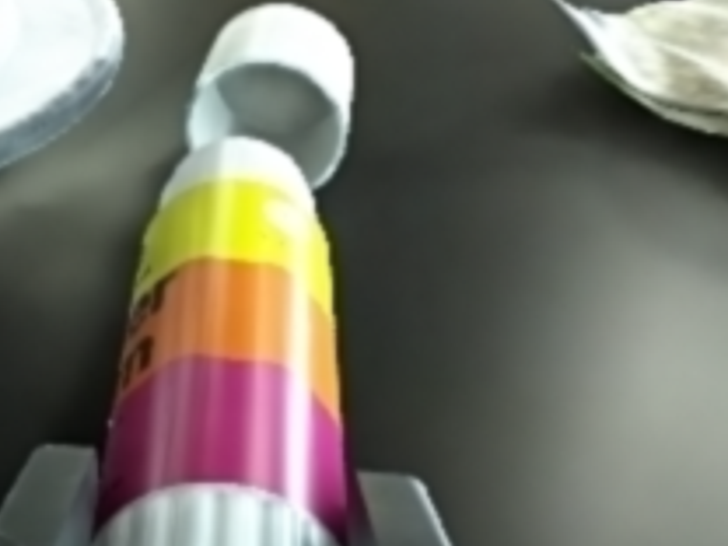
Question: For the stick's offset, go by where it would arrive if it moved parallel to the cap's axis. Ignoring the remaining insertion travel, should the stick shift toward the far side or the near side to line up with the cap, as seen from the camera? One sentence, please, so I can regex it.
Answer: It should shift toward the near side.

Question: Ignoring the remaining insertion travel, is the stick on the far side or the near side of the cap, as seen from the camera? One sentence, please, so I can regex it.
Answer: It is on the far side.

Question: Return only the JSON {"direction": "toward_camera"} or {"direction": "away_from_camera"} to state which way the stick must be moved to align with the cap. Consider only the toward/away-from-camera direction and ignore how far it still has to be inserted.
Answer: {"direction": "toward_camera"}

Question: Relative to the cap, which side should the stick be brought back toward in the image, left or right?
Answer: Right

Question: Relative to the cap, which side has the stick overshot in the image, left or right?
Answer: Left

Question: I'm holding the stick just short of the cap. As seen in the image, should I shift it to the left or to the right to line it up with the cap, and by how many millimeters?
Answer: To the right, 1 mm

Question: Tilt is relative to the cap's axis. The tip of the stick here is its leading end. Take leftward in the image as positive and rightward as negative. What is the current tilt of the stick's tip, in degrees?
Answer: 6°

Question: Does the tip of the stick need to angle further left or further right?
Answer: Further right

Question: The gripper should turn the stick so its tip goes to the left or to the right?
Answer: So the tip goes to the right.
